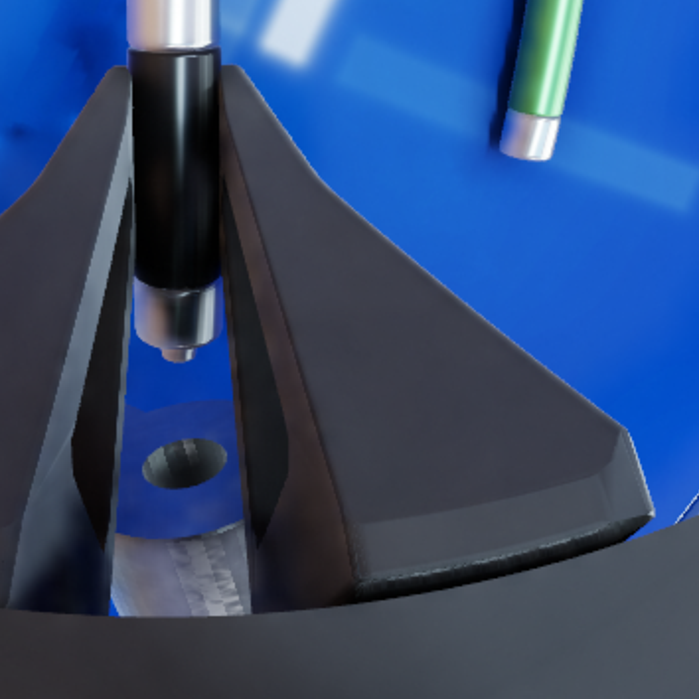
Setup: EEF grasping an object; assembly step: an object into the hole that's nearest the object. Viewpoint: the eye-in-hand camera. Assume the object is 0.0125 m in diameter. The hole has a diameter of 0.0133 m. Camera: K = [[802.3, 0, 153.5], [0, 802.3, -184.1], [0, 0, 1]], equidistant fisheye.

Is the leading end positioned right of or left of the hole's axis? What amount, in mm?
Right, 3.7 mm
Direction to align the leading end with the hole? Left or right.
Left
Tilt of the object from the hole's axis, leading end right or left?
Left
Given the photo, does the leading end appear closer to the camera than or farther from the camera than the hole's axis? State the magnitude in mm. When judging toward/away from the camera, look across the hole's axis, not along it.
Closer, 2.0 mm
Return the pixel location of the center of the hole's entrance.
x=184, y=462
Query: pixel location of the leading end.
x=179, y=355
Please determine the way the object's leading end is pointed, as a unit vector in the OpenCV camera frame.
[0.02, 0.99, -0.14]
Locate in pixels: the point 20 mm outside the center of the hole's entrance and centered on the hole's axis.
x=155, y=366
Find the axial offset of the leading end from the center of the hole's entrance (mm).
22.1 mm
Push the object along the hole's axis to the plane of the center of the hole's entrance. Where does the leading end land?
x=210, y=464
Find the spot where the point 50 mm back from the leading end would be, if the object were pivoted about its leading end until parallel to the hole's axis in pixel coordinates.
x=97, y=33
